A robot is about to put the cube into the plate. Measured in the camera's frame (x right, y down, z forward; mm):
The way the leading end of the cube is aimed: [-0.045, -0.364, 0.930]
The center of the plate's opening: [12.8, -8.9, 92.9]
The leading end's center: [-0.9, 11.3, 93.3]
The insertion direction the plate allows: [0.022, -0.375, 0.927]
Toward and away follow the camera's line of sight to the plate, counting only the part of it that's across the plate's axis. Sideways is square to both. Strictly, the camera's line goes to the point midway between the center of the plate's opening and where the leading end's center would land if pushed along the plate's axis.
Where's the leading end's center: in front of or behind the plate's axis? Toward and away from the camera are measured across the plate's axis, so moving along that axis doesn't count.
behind
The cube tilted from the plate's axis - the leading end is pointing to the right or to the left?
left
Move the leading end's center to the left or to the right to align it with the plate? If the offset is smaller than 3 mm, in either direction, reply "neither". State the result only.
right
